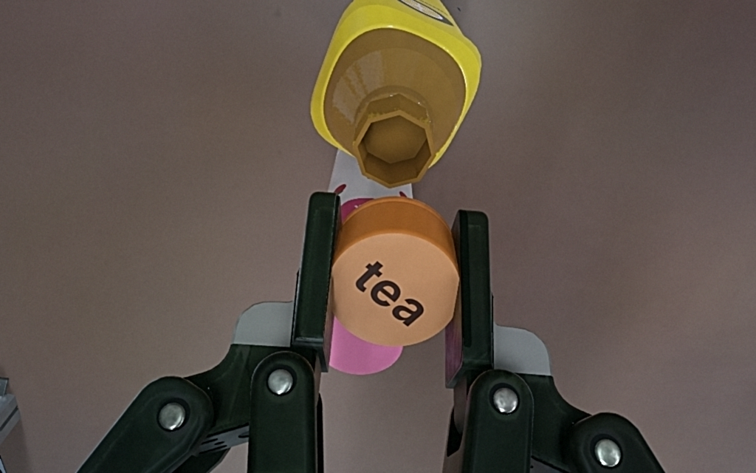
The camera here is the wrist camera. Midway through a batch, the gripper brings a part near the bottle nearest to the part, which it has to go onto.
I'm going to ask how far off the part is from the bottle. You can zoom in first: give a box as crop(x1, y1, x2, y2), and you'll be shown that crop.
crop(270, 0, 630, 360)
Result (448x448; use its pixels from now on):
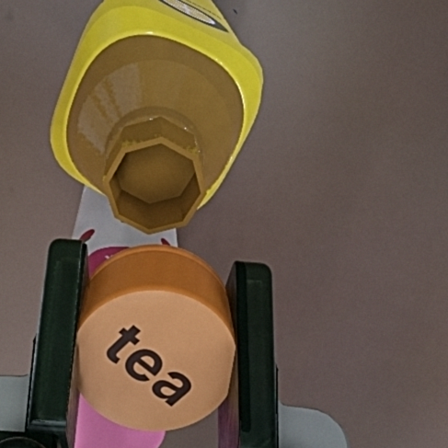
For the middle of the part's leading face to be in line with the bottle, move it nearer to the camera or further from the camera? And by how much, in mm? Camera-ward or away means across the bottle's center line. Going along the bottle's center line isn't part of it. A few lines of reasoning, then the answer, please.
Leading end at (154, 310), bottle at (154, 188)
Gap along the axis ≈ 35.2 mm
Pushed straight on, it lands at (153, 235)
Its miss has a component of 47.1 px further from the camera
Scale that way ≈ 3.63 px/mm
Offset = 47.1 / 3.63 = 13.0 mm
=> 13.0 mm nearer
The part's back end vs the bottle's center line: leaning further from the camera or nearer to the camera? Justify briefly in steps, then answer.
If it were straight, the part would be seen about 34° from end-on
It's seen about 28° from end-on
Its back end leans 34 - 28 = 6° nearer to the camera, so its leading end points further from the camera
=> Nearer
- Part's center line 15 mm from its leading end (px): (153, 348)
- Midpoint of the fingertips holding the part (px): (156, 280)
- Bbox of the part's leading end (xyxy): [80, 241, 229, 372]
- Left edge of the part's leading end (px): (80, 311)
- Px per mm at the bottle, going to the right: 4.1
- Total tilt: 5 degrees
